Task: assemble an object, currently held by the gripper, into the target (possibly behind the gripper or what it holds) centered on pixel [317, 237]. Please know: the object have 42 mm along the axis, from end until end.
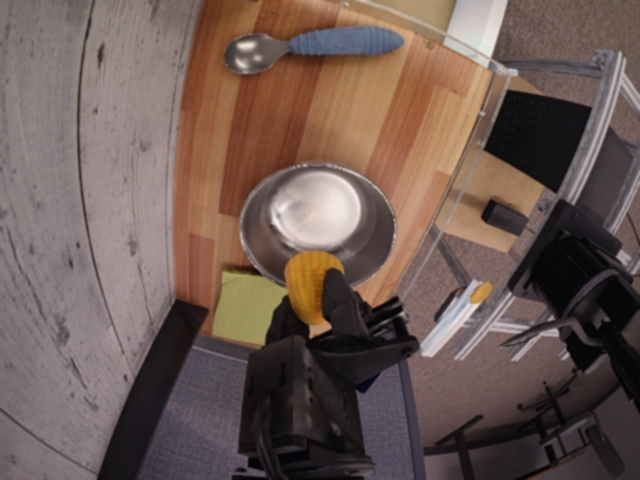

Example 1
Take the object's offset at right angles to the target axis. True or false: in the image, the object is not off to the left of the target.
False
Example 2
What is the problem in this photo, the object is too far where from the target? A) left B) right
A
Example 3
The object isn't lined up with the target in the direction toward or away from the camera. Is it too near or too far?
Too far
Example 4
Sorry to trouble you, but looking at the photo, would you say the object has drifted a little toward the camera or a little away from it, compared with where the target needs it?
away
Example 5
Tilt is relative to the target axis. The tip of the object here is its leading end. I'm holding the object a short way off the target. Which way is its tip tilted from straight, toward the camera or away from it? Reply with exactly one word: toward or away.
toward
